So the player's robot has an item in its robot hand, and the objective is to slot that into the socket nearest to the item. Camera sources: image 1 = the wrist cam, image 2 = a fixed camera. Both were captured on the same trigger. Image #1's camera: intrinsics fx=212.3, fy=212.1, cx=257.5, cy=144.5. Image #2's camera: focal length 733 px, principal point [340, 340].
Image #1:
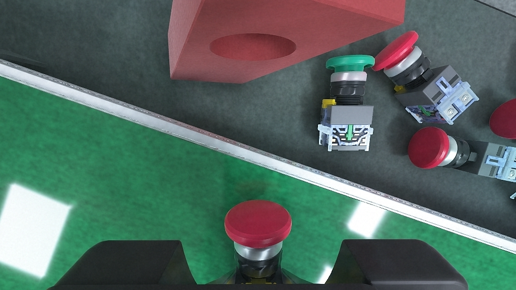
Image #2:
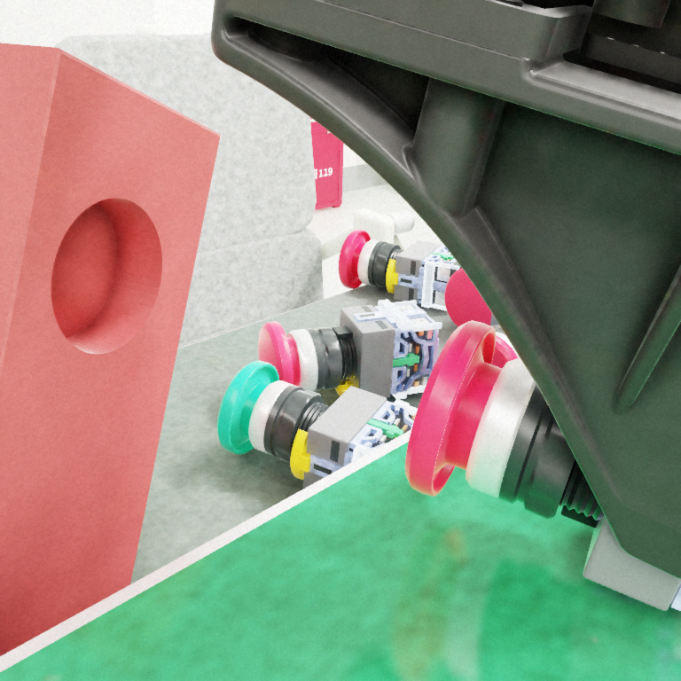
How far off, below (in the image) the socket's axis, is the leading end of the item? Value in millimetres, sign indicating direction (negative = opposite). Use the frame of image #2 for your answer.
10
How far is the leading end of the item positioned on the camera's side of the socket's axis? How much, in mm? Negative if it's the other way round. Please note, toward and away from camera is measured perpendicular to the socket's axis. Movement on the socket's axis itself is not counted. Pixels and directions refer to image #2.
-8
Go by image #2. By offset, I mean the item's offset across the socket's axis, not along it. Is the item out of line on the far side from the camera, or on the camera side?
On the far side from the camera, 8 mm.
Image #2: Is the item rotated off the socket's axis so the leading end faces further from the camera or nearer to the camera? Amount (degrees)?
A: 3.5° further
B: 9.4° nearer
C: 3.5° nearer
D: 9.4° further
C
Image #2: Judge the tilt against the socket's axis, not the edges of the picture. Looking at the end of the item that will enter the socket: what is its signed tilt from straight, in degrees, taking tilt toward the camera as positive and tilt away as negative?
3.5°
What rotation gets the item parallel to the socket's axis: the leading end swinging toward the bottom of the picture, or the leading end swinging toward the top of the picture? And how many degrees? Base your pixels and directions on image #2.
Down, 5.5°
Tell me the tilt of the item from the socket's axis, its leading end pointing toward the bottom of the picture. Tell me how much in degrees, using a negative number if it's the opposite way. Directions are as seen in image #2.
-5.5
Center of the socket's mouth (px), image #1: [252, 49]
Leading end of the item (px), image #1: [257, 212]
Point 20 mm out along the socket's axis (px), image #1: [253, 93]
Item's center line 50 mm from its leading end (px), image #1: [258, 281]
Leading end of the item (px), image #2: [430, 399]
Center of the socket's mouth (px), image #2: [111, 277]
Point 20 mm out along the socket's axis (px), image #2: [175, 292]
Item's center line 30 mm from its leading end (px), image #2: [566, 449]
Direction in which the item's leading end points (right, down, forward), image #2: [-0.89, -0.31, 0.33]
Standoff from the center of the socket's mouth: 87 mm
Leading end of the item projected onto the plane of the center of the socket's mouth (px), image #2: [122, 319]
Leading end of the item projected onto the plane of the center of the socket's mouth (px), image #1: [257, 57]
